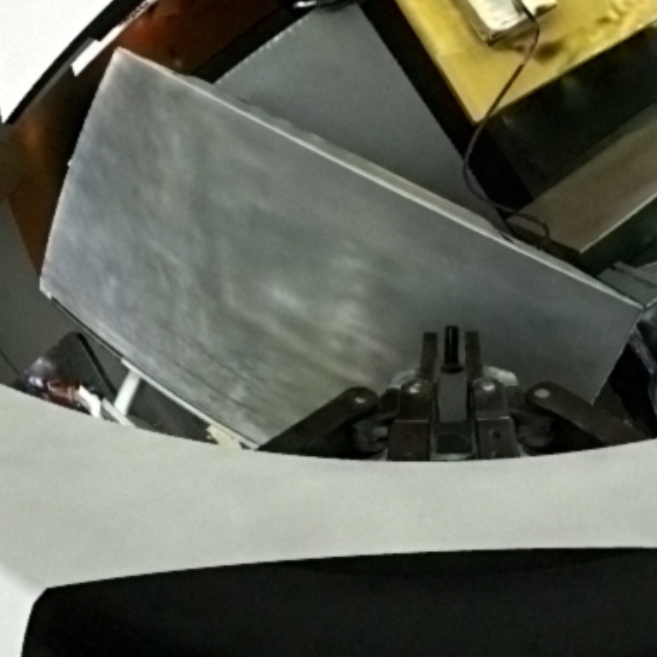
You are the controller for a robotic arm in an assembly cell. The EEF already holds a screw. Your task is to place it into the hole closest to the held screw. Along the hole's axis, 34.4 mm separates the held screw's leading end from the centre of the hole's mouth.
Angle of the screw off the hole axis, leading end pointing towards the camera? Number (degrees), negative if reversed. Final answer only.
+6
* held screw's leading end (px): x=450, y=373
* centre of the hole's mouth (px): x=449, y=441
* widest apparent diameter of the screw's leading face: 26 px
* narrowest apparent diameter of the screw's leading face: 7 px
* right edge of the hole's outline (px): x=467, y=441
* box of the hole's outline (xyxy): [432, 433, 467, 450]
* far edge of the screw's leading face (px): x=450, y=369
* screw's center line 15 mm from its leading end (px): x=451, y=340
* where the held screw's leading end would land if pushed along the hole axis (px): x=449, y=438
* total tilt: 6°
